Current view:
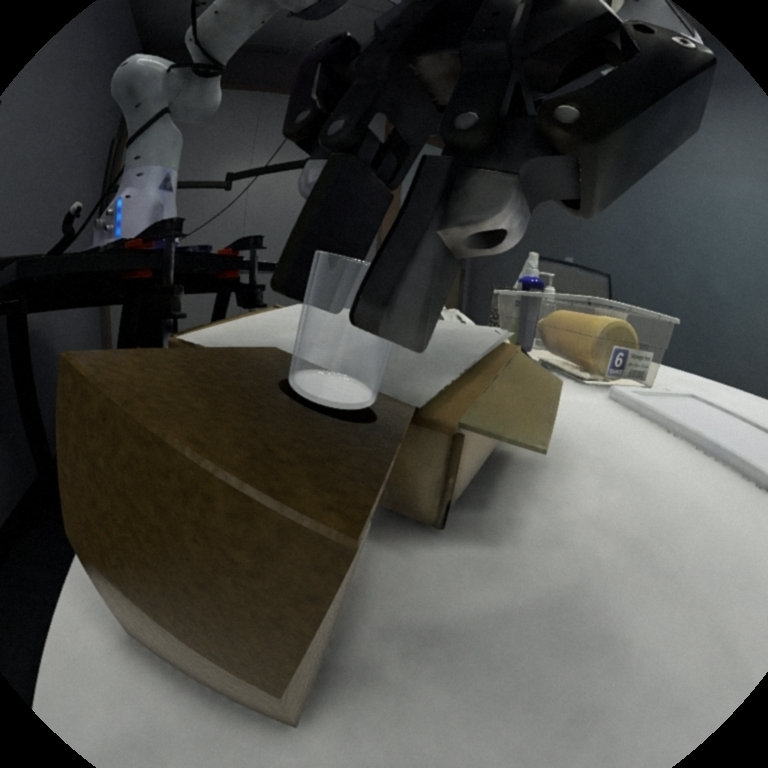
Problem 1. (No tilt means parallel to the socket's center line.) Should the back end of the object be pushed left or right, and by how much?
Right, 6°

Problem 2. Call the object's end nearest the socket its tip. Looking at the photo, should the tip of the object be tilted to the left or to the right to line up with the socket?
To the left.

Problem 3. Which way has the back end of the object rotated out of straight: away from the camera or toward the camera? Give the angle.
Toward the camera, 8°
